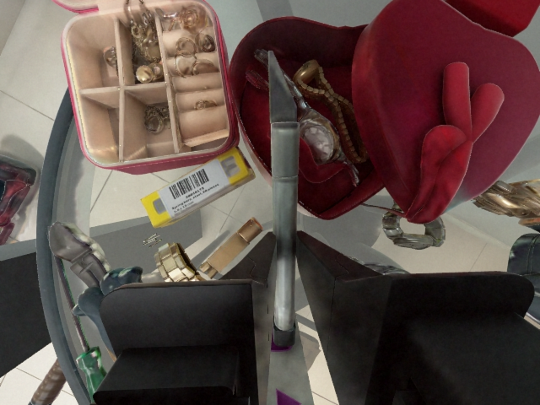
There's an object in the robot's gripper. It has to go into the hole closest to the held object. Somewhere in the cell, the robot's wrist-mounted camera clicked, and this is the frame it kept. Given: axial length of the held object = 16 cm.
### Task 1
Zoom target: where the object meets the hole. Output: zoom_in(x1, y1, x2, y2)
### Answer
zoom_in(220, 280, 320, 380)
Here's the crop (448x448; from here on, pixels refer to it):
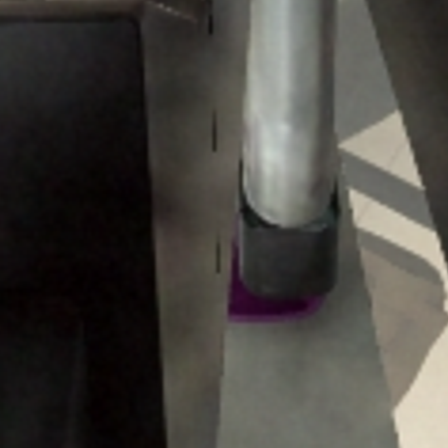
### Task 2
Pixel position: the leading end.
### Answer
(287, 256)
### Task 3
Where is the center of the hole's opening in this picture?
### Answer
(264, 262)
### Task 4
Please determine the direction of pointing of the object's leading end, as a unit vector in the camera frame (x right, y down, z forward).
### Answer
[0.02, 0.94, 0.33]
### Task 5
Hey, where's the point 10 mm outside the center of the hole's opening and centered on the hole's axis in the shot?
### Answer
(262, 214)
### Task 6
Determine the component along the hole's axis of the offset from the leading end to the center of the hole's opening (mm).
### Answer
2 mm
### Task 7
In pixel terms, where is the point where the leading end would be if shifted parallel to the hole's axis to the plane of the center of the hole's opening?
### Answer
(288, 265)
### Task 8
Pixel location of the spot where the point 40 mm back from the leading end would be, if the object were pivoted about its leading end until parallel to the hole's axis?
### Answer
(282, 46)
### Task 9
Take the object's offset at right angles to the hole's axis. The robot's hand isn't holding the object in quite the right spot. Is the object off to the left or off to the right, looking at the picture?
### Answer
It's off to the right.
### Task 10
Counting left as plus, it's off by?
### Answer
-4 mm
